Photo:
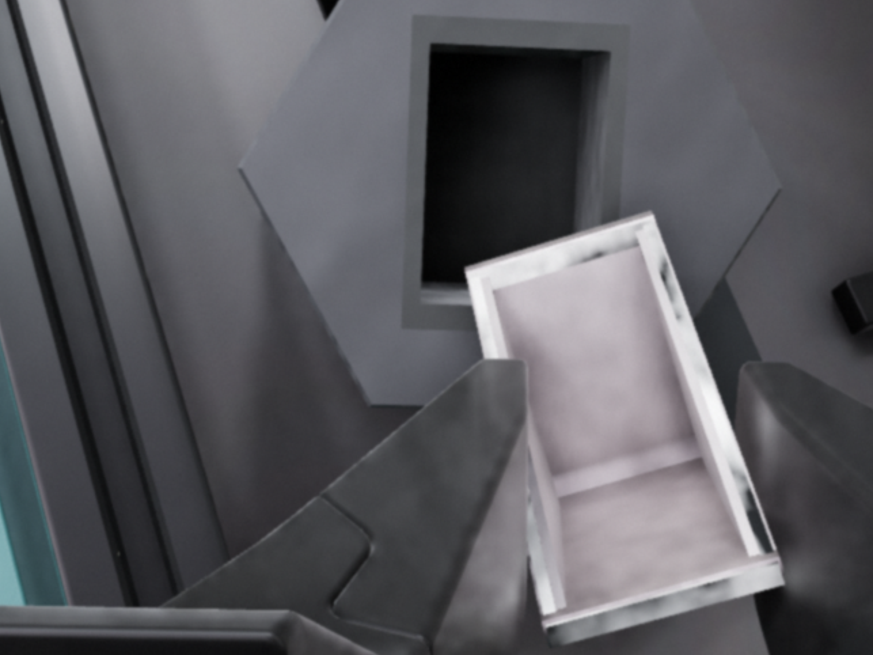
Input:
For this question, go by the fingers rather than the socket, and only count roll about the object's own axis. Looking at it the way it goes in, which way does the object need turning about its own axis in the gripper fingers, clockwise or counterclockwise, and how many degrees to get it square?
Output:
17° clockwise
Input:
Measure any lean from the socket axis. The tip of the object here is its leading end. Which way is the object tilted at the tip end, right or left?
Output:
Right
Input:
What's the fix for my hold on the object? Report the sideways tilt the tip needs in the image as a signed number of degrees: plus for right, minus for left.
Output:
-7°
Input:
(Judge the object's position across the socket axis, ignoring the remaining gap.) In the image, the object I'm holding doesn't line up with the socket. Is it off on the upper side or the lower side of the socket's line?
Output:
lower
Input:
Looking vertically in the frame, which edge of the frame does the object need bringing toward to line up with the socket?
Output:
The top edge
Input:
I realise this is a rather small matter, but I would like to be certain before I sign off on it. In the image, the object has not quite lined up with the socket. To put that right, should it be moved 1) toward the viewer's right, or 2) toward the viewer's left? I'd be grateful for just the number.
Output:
2
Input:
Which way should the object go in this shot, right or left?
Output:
It should go left.
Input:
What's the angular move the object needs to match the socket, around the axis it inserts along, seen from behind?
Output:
20 degrees clockwise
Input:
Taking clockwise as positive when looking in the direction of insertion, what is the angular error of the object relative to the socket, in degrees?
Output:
-20°
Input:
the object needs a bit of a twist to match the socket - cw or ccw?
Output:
cw
